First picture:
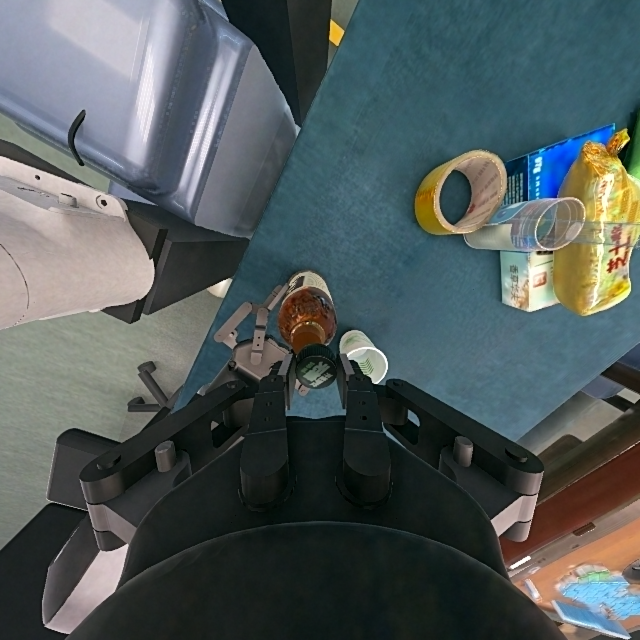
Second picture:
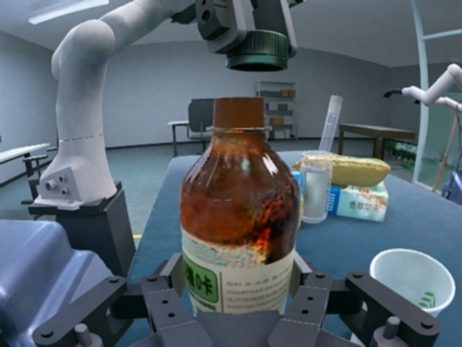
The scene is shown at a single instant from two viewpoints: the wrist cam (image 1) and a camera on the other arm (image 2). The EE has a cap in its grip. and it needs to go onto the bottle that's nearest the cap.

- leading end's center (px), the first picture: (316, 360)
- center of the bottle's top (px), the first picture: (306, 345)
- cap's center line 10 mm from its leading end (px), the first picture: (316, 368)
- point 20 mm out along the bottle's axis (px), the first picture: (306, 357)
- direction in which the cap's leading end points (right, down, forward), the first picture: [-0.02, -0.40, 0.92]
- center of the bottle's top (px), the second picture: (239, 98)
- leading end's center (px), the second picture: (256, 67)
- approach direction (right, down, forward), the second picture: [0.02, 0.96, 0.27]
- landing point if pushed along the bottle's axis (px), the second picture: (257, 98)
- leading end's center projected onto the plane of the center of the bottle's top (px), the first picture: (315, 350)
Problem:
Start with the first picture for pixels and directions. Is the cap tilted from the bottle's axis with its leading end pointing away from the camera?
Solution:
no
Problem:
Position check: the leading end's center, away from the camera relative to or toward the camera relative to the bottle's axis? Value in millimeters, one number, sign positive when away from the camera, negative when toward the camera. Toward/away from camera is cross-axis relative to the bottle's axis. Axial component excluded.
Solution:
4.5
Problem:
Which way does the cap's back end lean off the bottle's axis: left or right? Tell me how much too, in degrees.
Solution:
0°
